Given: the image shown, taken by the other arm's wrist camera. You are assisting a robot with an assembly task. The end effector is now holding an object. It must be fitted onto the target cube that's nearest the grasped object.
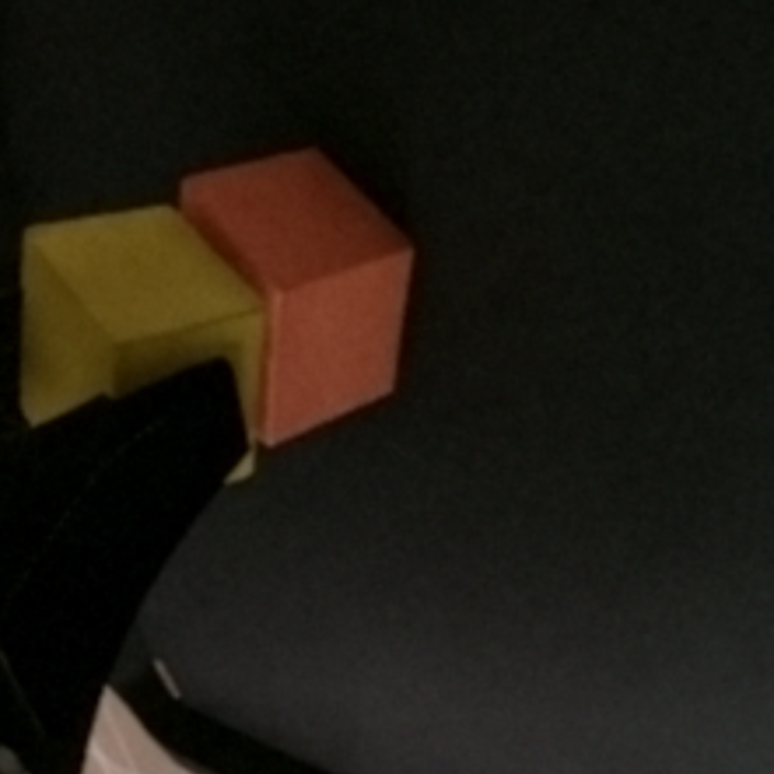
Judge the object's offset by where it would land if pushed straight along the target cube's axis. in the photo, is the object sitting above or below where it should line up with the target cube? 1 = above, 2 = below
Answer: 2
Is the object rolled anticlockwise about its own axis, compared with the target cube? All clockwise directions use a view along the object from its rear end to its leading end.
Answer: Yes
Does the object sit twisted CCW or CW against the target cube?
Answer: It sits twisted 4° CCW.
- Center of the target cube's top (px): [219, 314]
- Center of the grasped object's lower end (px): [209, 338]
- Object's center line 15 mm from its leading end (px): [147, 355]
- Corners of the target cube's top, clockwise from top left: [179, 177], [278, 290], [267, 449], [169, 335]
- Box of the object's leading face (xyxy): [156, 202, 270, 474]
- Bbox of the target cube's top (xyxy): [169, 177, 278, 449]
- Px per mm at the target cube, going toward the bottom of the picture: 5.9
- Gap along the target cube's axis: 2.7 mm
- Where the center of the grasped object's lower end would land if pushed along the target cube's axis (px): [220, 334]
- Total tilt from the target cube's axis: 6°
